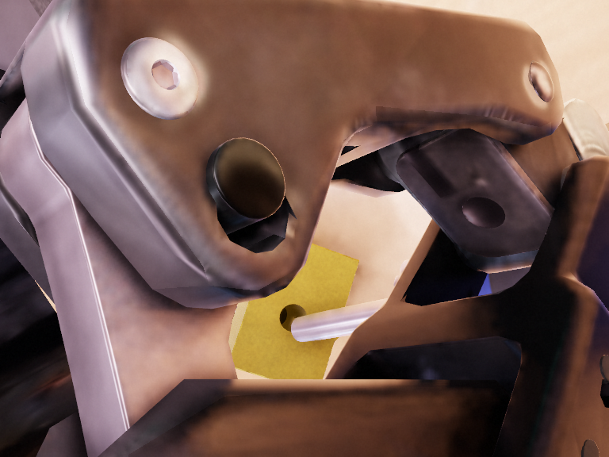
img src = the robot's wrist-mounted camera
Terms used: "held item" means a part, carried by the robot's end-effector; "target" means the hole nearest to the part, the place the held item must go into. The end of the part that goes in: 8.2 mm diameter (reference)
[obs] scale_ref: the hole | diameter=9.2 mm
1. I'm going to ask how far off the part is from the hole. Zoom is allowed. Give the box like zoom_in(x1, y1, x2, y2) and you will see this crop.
zoom_in(240, 240, 360, 360)
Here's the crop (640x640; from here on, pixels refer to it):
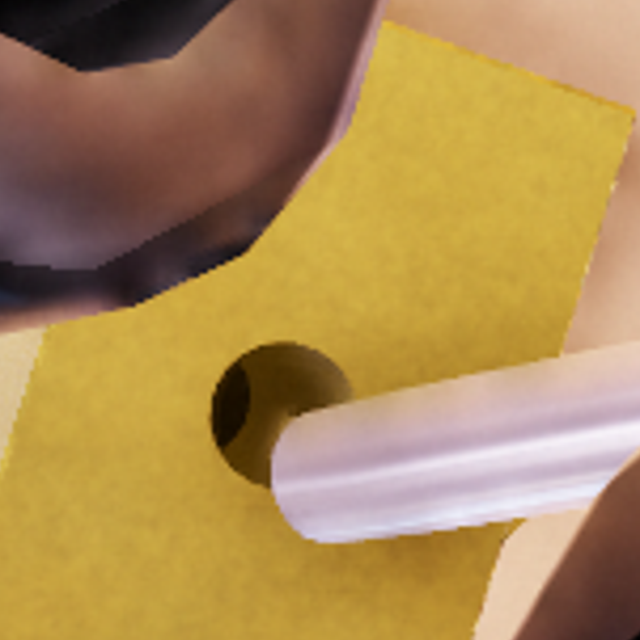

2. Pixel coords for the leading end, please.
[324, 476]

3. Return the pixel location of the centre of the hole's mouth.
[284, 415]

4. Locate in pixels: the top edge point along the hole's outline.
[284, 339]

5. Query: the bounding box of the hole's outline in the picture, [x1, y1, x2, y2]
[209, 341, 357, 489]

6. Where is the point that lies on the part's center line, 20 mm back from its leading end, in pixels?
[553, 435]

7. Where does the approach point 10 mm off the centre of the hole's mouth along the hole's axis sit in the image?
[320, 423]

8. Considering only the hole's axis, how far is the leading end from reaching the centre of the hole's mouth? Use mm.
Hard to tell from nearly end-on: roughly 0 to 15 mm. A look from the side would help.

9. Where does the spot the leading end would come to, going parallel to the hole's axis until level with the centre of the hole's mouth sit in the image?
[283, 465]

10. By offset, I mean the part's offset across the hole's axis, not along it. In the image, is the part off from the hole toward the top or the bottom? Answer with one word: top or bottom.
bottom

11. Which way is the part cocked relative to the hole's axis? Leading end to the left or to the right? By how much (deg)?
left, 25 degrees

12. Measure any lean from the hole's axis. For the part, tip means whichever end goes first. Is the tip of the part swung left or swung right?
It's swung left.

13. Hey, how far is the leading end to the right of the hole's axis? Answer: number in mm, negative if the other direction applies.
0.0

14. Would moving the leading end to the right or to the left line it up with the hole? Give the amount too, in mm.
0.0 mm

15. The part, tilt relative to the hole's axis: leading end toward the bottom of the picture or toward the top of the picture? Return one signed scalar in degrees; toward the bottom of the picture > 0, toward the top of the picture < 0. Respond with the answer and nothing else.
9

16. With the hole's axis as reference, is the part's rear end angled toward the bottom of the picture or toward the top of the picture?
up
